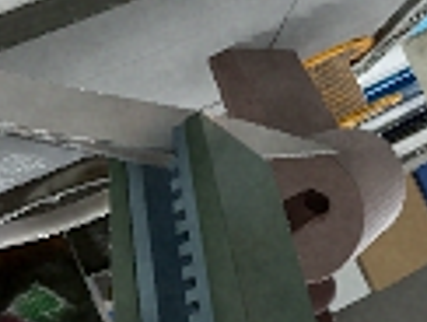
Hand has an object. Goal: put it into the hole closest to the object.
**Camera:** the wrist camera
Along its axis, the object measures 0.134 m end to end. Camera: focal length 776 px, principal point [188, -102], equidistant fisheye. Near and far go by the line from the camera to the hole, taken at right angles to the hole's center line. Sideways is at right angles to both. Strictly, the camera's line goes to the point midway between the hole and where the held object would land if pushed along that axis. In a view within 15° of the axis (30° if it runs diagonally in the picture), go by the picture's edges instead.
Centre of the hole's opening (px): [293, 215]
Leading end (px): [305, 163]
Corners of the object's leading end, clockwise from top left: [272, 173], [337, 149], [338, 152], [273, 176]
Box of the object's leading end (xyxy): [272, 149, 338, 176]
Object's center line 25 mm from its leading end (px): [270, 157]
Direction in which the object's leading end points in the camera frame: [0.45, 0.36, 0.81]
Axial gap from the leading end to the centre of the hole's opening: 4.3 mm
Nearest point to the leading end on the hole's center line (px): [287, 218]
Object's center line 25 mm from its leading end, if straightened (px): [270, 176]
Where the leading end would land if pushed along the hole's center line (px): [310, 161]
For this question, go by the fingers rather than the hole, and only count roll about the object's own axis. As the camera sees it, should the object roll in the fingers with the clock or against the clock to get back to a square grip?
against the clock
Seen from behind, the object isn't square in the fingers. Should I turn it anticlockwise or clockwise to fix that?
anticlockwise
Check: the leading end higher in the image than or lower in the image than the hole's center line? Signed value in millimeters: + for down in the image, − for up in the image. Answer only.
-11.4
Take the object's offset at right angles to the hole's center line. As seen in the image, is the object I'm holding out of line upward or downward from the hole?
upward
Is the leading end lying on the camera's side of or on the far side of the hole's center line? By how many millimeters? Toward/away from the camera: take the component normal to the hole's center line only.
11.2 mm to the camera's side
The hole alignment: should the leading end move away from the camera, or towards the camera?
Away
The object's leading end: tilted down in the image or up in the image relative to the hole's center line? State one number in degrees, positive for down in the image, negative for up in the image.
9.6
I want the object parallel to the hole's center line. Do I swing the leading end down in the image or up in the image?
Up
